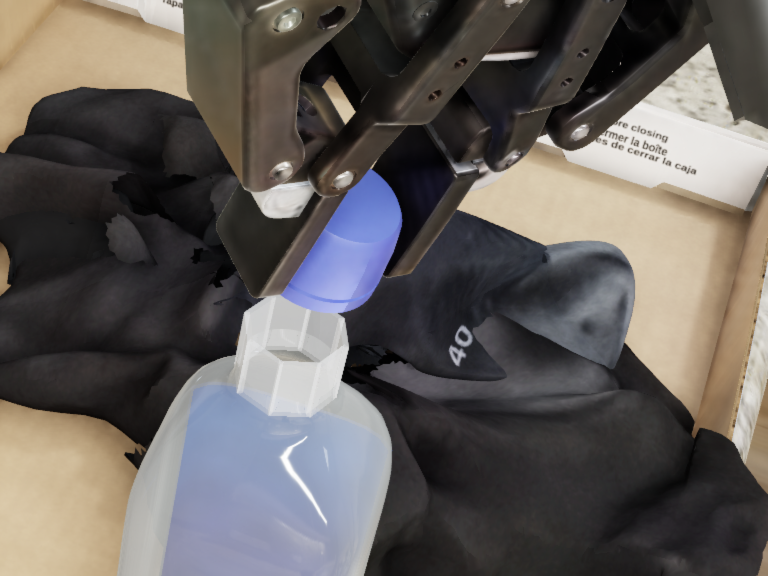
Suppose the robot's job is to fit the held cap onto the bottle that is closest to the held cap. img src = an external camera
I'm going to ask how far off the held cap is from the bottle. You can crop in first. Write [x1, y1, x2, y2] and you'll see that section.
[160, 110, 470, 420]
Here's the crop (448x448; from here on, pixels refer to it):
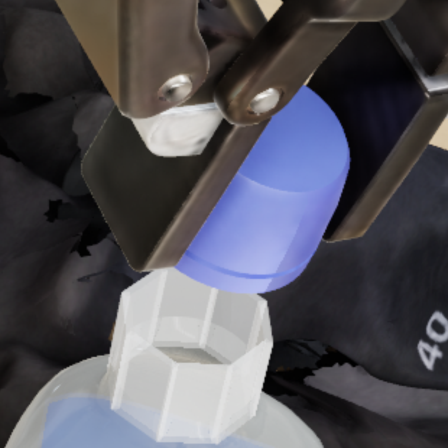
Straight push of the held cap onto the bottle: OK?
Not yet. Swing the held cap's upper end 13° left and 4° to the far side, pivoting on its bottom. Move the held cap 3.7 mm to the far side. Then push it straight on.
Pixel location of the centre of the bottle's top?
(197, 317)
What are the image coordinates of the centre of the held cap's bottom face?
(218, 217)
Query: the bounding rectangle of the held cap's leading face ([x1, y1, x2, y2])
[124, 140, 310, 297]
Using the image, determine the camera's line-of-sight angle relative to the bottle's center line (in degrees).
48
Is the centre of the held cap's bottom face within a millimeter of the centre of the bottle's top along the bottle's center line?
no
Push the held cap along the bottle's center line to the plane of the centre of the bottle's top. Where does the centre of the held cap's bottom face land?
(193, 332)
